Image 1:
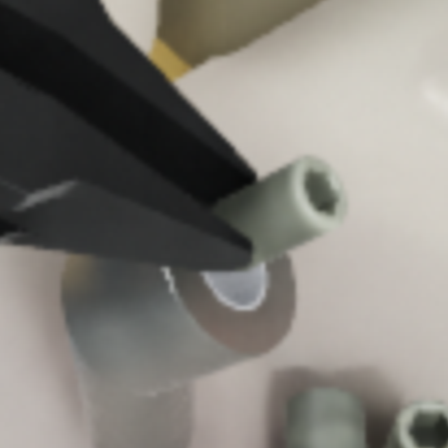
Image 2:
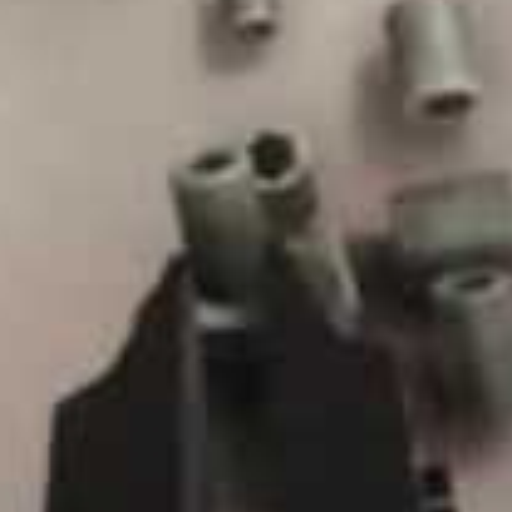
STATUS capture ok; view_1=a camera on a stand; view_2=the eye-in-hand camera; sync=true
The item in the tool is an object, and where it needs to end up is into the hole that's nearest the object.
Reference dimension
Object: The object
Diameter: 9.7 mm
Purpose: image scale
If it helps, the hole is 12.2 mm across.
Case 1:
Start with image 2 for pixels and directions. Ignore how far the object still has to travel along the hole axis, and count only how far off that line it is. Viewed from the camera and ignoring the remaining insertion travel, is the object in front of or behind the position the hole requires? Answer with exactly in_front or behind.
in_front
